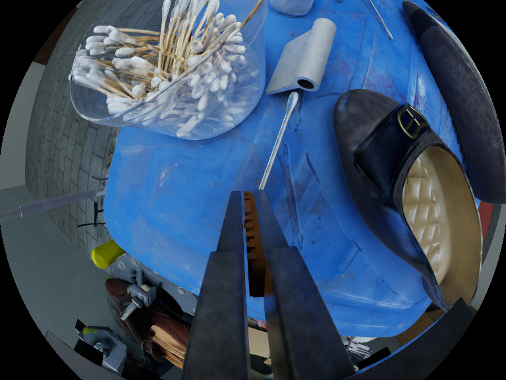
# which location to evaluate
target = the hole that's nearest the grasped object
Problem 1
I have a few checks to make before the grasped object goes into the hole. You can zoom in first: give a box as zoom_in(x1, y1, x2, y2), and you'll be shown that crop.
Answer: zoom_in(240, 60, 340, 160)
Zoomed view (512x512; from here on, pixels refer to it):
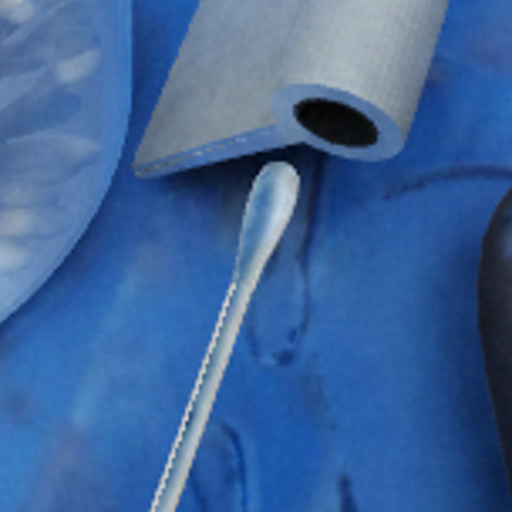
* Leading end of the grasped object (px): (283, 166)
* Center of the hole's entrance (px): (336, 123)
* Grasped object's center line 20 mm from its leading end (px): (226, 332)
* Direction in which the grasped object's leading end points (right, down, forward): [0.34, -0.94, 0.00]
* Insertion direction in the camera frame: [0.35, -0.92, -0.16]
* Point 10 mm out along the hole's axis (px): (304, 211)
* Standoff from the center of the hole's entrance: 2.6 mm
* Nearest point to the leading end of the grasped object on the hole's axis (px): (328, 145)
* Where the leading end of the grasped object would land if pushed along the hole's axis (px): (291, 146)
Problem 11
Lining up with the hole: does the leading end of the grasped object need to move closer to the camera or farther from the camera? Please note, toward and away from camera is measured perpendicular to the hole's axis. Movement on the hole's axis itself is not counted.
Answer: Closer
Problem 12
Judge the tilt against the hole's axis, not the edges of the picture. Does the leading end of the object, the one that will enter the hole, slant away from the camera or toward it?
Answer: away
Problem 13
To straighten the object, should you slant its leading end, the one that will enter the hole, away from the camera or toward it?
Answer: toward
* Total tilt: 10°
